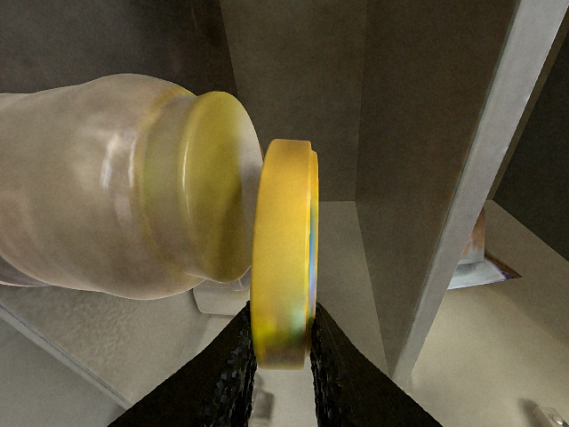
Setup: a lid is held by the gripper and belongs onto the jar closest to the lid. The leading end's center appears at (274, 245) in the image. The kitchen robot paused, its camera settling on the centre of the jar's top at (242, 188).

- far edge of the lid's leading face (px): (284, 236)
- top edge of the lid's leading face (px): (277, 144)
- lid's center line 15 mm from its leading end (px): (300, 246)
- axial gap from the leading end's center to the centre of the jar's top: 20.2 mm
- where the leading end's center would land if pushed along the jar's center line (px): (242, 244)
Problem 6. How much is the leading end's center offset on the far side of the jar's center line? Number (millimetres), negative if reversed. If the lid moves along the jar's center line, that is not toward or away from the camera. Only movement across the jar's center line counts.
-0.8
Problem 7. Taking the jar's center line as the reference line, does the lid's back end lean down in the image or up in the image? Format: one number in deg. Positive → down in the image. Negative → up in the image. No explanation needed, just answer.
2
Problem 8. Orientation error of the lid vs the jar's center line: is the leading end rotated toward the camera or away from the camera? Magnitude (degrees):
6° toward
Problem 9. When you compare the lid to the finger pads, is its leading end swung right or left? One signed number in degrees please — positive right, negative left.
-85
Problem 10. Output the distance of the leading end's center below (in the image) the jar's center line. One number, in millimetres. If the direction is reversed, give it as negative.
34.4
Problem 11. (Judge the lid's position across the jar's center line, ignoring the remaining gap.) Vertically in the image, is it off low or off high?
Low
